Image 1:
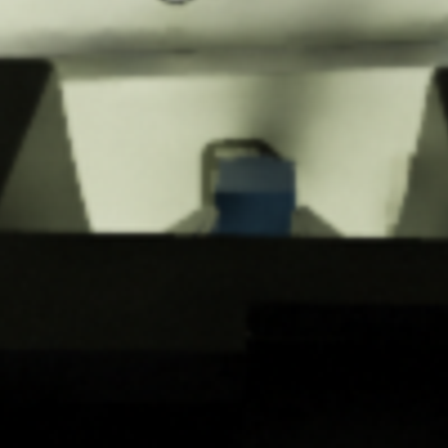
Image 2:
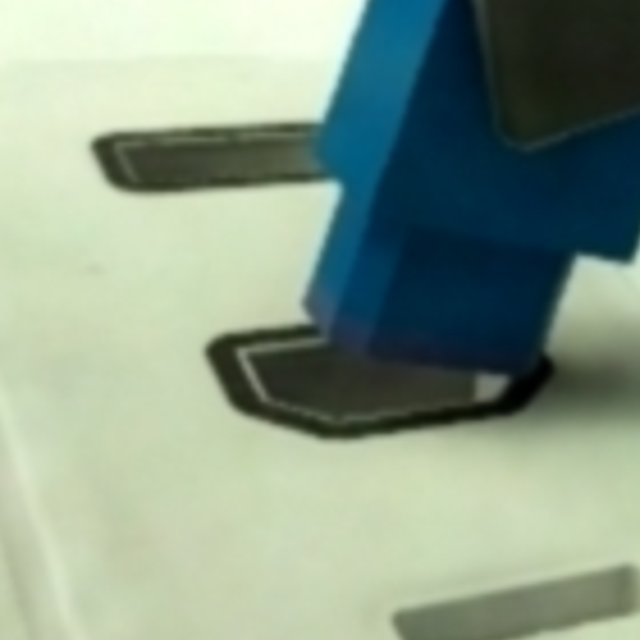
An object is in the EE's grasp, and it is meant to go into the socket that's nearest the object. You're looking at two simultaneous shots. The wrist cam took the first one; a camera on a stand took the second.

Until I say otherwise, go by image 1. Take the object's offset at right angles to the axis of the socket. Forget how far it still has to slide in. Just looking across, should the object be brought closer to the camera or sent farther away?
farther away
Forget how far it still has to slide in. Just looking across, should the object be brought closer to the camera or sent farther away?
farther away
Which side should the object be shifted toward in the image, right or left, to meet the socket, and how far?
Left, 2.0 mm
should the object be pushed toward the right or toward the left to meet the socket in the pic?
toward the left
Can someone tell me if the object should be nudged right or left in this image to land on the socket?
It should be nudged left.
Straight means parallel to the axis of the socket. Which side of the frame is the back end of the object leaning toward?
Left
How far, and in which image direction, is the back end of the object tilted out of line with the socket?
3° to the left
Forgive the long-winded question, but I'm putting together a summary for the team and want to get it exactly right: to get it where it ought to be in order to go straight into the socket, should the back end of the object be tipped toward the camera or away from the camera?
Away
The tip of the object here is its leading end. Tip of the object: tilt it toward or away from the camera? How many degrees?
Toward, 15°
